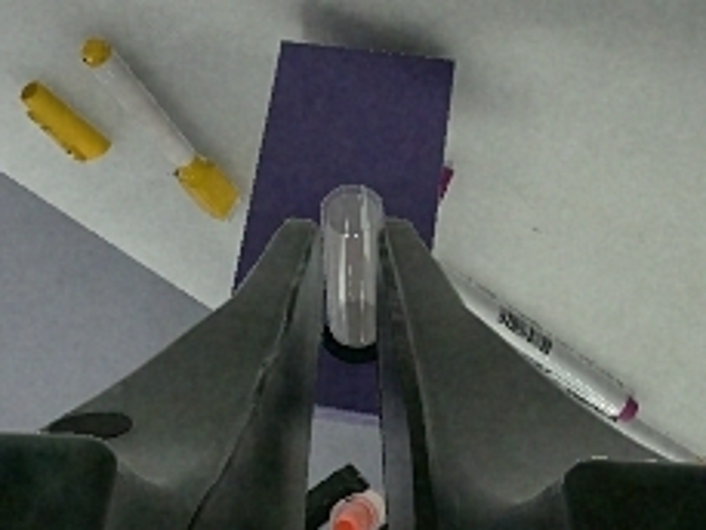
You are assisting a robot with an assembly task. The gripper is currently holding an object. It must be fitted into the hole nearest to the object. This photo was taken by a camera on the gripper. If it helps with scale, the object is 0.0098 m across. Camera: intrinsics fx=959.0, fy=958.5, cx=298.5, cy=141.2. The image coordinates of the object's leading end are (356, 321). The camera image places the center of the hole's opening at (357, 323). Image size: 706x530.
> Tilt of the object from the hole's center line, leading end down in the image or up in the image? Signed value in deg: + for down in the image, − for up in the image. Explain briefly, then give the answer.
Leading end at (356, 321)
30 mm back along its center line: (352, 227)
If it were straight, that would be at (353, 278)
The difference has a component of 53.2 px up in the image
At about 6.53 px/mm, that's 53.2 / 6.53 = 8.1 mm
Its rear end leans asin(8.1 / 30) = 16° that way, so its leading end points down in the image
Answer: 16
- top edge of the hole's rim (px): (356, 283)
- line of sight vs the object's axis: 28°
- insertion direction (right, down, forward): [0.07, 0.38, 0.92]
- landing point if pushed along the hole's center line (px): (357, 323)
